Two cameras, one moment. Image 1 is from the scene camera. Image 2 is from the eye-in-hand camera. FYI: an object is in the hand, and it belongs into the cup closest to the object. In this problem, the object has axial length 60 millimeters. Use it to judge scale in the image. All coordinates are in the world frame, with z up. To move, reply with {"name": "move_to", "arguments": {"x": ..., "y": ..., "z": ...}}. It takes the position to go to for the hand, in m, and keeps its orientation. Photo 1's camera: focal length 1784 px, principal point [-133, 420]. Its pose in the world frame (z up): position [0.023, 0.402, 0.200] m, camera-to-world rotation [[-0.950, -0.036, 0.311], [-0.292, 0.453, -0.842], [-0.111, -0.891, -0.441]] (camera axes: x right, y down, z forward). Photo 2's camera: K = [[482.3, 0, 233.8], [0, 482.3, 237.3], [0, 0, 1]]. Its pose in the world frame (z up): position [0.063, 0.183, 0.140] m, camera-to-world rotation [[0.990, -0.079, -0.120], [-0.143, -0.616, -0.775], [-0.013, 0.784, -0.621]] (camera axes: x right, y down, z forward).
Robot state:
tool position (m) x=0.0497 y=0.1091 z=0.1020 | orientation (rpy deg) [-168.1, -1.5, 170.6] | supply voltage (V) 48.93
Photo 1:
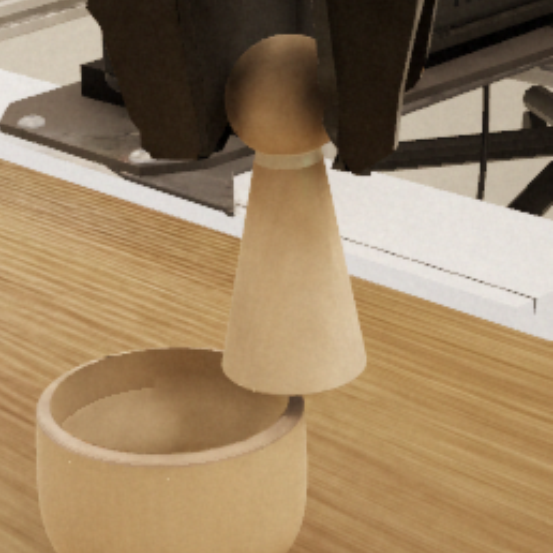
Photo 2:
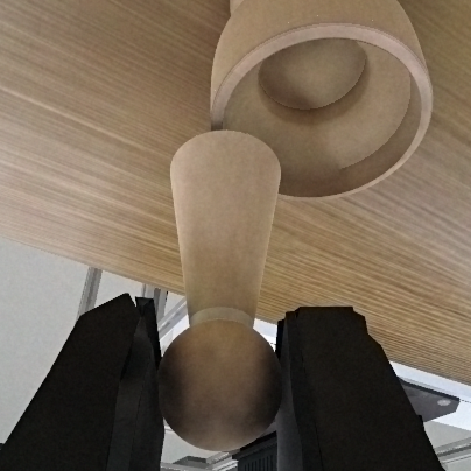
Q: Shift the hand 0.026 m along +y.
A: {"name": "move_to", "arguments": {"x": 0.0497, "y": 0.1351, "z": 0.1020}}
